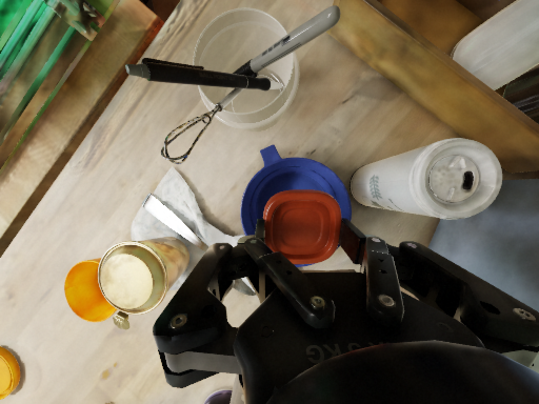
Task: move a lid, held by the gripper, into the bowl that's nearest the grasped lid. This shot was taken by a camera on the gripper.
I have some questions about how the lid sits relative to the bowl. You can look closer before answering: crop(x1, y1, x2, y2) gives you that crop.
crop(180, 110, 390, 320)
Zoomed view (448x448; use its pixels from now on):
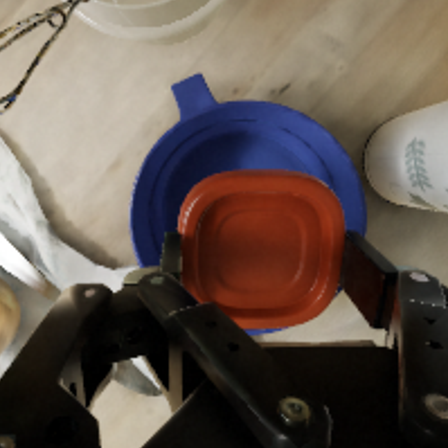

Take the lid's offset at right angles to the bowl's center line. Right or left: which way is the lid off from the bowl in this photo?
It's off to the right.

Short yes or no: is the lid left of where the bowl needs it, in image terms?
No

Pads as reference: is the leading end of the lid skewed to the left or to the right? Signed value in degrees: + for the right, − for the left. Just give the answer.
0

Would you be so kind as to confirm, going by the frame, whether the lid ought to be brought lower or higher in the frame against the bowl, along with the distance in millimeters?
Higher, 10.7 mm

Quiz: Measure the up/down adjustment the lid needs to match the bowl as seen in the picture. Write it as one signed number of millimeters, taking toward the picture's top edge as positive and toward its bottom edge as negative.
+10.7 mm
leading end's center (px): (258, 248)
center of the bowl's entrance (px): (244, 219)
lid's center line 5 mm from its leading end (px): (260, 253)
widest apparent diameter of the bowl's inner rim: 229 px
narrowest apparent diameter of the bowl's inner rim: 223 px
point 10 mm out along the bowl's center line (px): (246, 222)
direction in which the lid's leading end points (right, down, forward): [-0.02, -0.26, 0.97]
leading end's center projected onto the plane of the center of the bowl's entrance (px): (255, 243)
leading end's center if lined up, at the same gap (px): (246, 222)
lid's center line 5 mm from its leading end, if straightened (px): (259, 251)
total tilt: 13°
